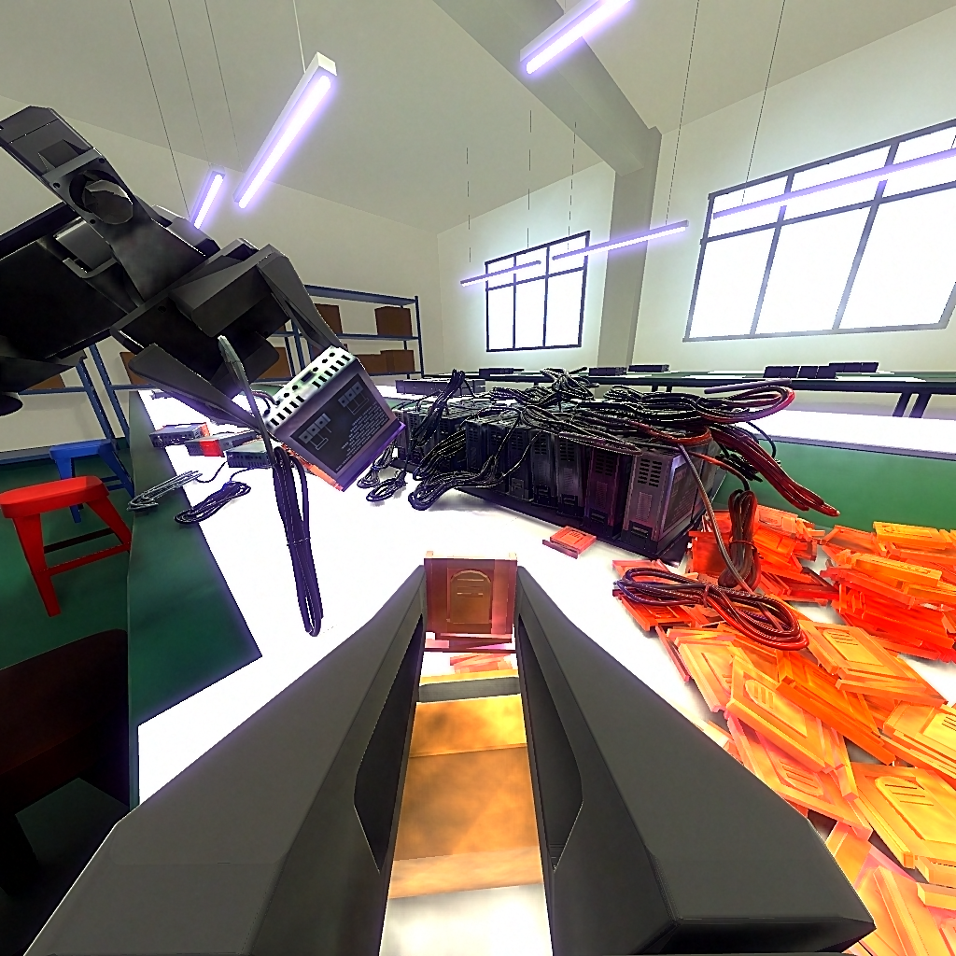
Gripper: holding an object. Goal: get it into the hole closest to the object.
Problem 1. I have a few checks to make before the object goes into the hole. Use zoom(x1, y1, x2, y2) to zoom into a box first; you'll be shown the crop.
zoom(340, 490, 610, 760)
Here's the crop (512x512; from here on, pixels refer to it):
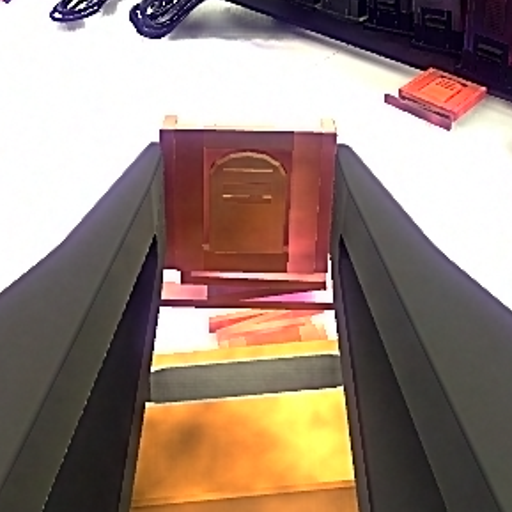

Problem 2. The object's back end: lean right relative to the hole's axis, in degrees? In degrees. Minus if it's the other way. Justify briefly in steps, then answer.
Leading end at (244, 300)
30 mm back along its center line: (248, 155)
If it were straight, that would be at (234, 137)
The difference has a component of 12.0 px right
At about 5.81 px/mm, that's 12.0 / 5.81 = 2.1 mm
Its back end leans asin(2.1 / 30) = 4° that way, so its leading end points left
Answer: 4

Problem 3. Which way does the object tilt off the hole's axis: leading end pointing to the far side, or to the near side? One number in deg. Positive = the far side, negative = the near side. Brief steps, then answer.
If it were straight, the object would be seen about 59° from end-on
It's seen about 45° from end-on
Its back end leans 59 - 45 = 14° to the near side, so its leading end points to the far side
Answer: 14

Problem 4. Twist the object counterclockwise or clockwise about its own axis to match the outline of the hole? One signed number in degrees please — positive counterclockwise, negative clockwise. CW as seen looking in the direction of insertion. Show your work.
Across its leading end, its midline runs from (154, 298) to (334, 302)
Matched to the hole, that would run from (153, 301) to (334, 299)
So it's rolled about 2° clockwise
Answer: 2
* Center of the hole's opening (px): (247, 377)
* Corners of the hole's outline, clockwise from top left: (149, 369), (342, 352), (351, 386), (142, 404)
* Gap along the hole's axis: 14.6 mm
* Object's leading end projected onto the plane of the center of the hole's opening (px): (249, 377)
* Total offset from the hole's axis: 0.4 mm
